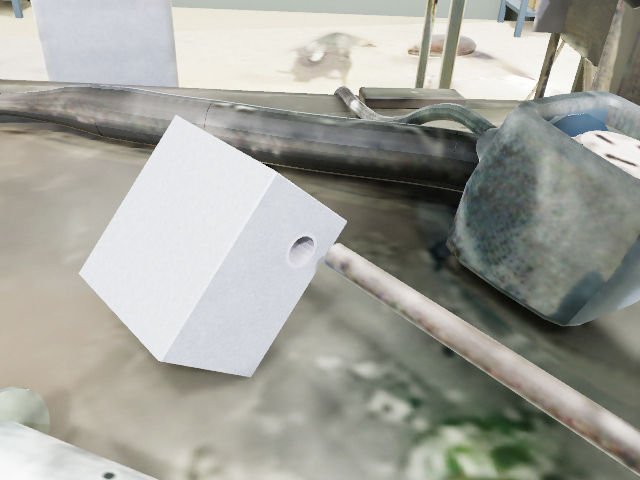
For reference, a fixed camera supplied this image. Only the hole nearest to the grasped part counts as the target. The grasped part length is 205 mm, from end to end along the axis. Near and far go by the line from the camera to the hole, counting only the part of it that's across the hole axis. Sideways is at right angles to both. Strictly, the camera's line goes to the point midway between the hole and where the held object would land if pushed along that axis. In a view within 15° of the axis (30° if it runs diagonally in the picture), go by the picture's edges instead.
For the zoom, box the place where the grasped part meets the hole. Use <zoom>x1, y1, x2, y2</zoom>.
<zoom>250, 180, 380, 310</zoom>
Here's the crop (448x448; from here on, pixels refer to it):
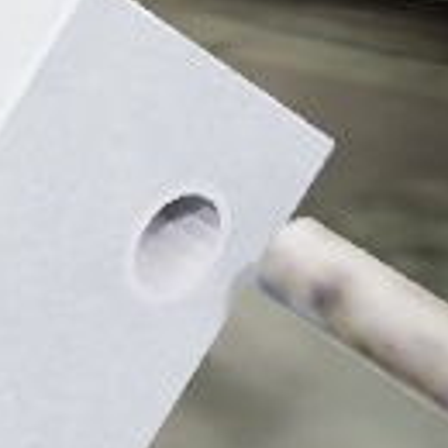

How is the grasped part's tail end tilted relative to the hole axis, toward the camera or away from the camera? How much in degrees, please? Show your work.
If it were straight, the grasped part would be seen about 55° from end-on
It's seen about 56° from end-on
Its tail end leans 56 - 55 = 1° away from the camera, so its leading end points toward the camera
Answer: Away, 1°

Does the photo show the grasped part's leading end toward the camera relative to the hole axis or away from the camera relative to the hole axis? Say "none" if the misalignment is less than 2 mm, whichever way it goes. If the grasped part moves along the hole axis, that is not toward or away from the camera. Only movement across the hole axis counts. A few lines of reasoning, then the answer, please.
Leading end at (284, 254), hole at (177, 243)
Gap along the axis ≈ 8.5 mm
Pushed straight in, it lands at (212, 208)
Its miss has a component of 9.8 px away from the camera
Scale that way ≈ 7.36 px/mm
Offset = 9.8 / 7.36 = 1.3 mm
Answer: none

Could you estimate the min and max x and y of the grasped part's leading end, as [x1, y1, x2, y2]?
[251, 214, 316, 294]

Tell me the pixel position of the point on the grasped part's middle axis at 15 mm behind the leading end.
(423, 344)

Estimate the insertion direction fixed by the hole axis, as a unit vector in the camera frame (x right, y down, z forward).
[-0.68, -0.43, 0.59]

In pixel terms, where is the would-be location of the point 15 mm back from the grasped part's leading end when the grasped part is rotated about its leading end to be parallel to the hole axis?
(422, 343)
